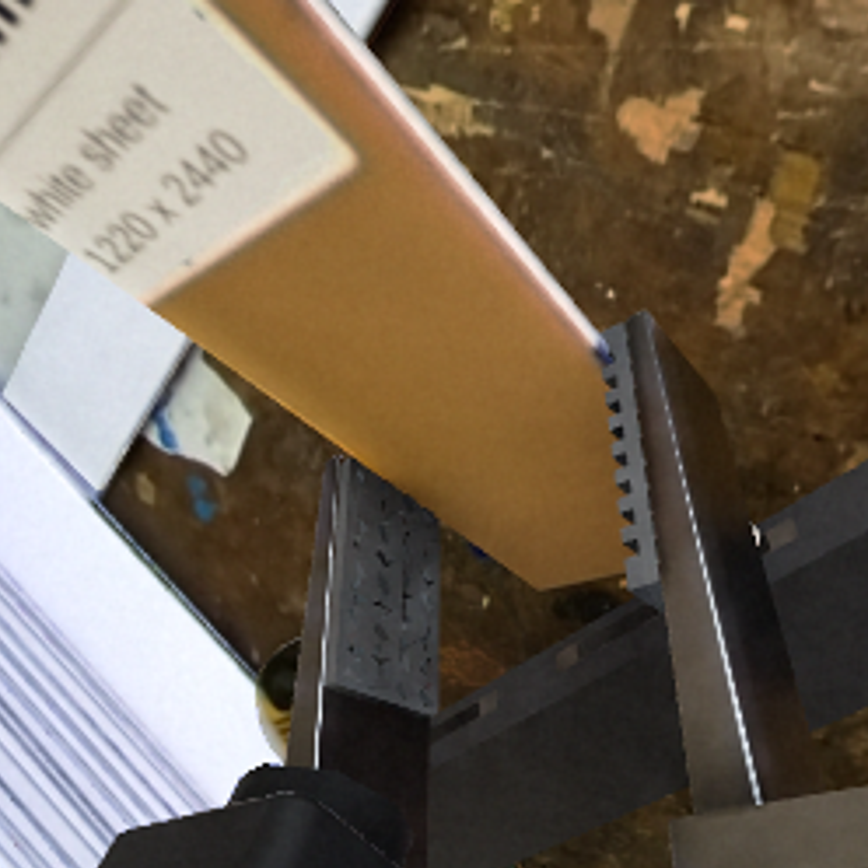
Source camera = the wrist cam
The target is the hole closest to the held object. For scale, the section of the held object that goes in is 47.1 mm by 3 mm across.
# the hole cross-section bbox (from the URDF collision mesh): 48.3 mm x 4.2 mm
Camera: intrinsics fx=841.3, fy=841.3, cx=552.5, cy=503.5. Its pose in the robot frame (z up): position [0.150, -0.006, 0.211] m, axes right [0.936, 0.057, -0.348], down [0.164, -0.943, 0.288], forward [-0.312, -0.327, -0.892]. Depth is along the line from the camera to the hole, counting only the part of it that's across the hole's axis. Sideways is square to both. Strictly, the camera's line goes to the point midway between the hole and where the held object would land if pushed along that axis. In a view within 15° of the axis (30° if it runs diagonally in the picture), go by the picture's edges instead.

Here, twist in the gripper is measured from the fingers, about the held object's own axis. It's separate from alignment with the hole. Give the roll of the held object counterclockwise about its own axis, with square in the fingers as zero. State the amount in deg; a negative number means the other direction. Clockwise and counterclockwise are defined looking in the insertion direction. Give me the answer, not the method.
-6

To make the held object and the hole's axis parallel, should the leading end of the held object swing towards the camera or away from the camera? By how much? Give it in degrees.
Towards, 13°

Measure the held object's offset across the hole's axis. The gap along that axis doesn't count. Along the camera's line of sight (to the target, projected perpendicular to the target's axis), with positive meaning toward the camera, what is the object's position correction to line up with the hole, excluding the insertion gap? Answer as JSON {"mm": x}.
{"mm": -1.8}

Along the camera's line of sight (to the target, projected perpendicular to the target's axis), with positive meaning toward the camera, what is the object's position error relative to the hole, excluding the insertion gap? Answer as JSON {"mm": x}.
{"mm": 1.8}

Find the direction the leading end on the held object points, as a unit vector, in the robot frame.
[0.37, -0.65, -0.67]

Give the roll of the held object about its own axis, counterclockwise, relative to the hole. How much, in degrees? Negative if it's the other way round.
-14

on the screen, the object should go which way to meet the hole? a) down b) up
a

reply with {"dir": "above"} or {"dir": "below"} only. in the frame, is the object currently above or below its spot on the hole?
{"dir": "above"}

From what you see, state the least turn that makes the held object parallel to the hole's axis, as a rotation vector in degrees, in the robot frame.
[-3, -10, 8]

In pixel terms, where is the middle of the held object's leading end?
(643, 564)

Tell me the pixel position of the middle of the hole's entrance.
(666, 600)

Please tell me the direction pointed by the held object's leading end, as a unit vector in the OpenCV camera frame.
[0.54, 0.48, 0.69]

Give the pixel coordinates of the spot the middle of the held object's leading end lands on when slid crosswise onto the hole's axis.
(629, 573)

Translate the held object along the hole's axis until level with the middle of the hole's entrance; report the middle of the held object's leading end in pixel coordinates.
(679, 592)

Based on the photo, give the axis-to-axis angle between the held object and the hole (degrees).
13°
